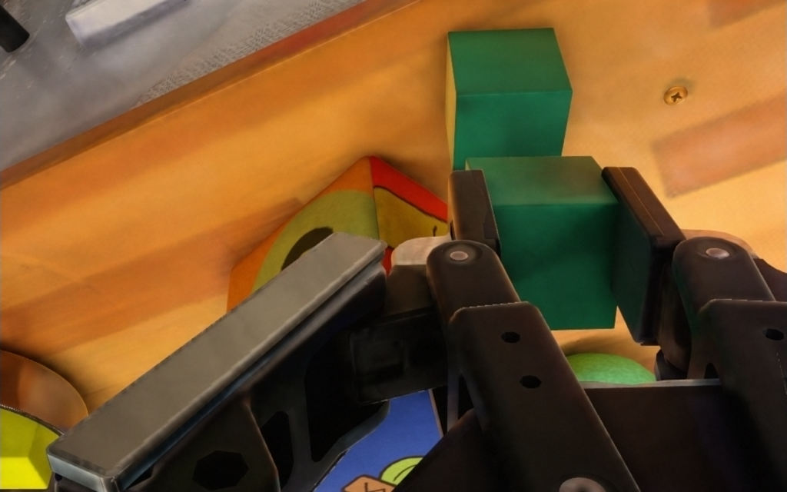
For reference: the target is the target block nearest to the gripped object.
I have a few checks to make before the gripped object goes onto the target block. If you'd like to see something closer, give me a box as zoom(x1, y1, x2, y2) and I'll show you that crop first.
zoom(320, 30, 750, 460)
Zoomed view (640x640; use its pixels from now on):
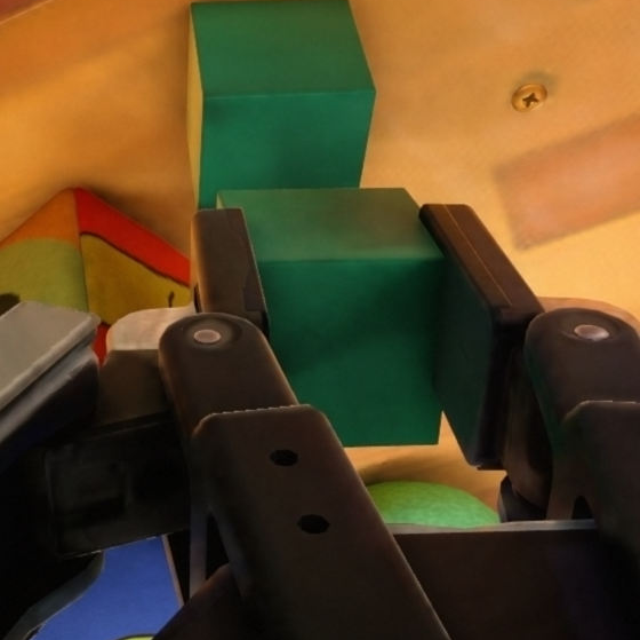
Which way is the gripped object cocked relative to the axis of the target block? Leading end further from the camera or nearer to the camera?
further
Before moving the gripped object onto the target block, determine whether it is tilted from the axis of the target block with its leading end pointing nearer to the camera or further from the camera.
further
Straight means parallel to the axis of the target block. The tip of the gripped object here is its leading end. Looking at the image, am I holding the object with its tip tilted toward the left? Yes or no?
Yes
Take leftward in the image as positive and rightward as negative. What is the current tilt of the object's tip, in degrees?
6°
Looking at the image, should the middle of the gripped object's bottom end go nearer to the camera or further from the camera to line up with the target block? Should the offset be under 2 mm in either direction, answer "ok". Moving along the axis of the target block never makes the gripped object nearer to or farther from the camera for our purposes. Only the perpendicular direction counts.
ok
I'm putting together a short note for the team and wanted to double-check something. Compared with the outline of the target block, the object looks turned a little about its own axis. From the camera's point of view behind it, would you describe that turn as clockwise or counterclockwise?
Clockwise
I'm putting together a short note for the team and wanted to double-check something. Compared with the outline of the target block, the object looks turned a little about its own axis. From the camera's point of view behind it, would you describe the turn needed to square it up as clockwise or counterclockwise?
Counterclockwise
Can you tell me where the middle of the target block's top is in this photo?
x=282, y=162
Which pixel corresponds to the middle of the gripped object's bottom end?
x=305, y=275
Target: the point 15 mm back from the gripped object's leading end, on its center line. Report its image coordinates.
x=324, y=315
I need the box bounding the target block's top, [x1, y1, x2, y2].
[196, 90, 378, 227]
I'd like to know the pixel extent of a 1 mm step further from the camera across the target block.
4.3
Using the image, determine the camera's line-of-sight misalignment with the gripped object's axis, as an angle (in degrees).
26
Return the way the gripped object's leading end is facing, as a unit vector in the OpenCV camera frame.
[-0.03, -0.43, 0.90]
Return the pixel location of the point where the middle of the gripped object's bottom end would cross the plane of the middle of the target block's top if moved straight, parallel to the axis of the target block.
x=282, y=161
